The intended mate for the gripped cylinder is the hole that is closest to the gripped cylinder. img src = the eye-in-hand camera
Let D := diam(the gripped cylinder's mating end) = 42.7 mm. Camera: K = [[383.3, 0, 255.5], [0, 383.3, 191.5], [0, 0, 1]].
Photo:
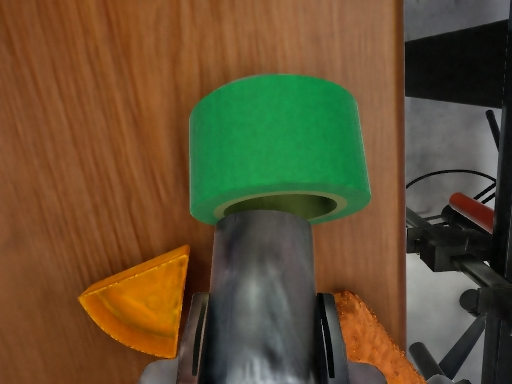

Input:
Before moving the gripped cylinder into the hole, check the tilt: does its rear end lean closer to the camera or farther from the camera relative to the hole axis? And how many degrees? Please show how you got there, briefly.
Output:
If it were straight, the gripped cylinder would be seen about 79° from end-on
It's seen about 68° from end-on
Its rear end leans 79 - 68 = 11° closer to the camera, so its leading end points farther from the camera
Answer: Closer, 11 deg
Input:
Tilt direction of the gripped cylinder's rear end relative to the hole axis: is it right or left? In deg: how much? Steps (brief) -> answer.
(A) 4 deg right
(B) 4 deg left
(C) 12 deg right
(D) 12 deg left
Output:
Leading end at (263, 230)
50 mm back along its center line: (261, 353)
If it were straight, that would be at (271, 353)
The difference has a component of 9.2 px left
At about 2.57 px/mm, that's 9.2 / 2.57 = 3.6 mm
Its rear end leans asin(3.6 / 50) = 4° that way, so its leading end points right
Answer: B
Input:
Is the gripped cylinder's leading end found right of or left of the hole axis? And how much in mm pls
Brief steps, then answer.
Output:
Leading end at (263, 230), hole at (279, 210)
Gap along the axis ≈ 5.6 mm
Pushed straight in, it lands at (262, 218)
Its miss has a component of 17.6 px left
Scale that way ≈ 2.33 px/mm
Offset = 17.6 / 2.33 = 7.6 mm
Answer: Left, 7.6 mm
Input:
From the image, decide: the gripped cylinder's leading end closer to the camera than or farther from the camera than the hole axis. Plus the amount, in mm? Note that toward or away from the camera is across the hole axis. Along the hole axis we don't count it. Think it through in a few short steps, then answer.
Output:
Leading end at (263, 230), hole at (279, 210)
Gap along the axis ≈ 5.6 mm
Pushed straight in, it lands at (262, 218)
Its miss has a component of 6.1 px farther from the camera
Scale that way ≈ 0.55 px/mm
Offset = 6.1 / 0.55 = 11.1 mm
Answer: Farther, 11.1 mm
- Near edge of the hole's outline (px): (280, 194)
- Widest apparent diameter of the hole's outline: 114 px
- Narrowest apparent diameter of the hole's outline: 28 px
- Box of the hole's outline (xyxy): [223, 194, 337, 223]
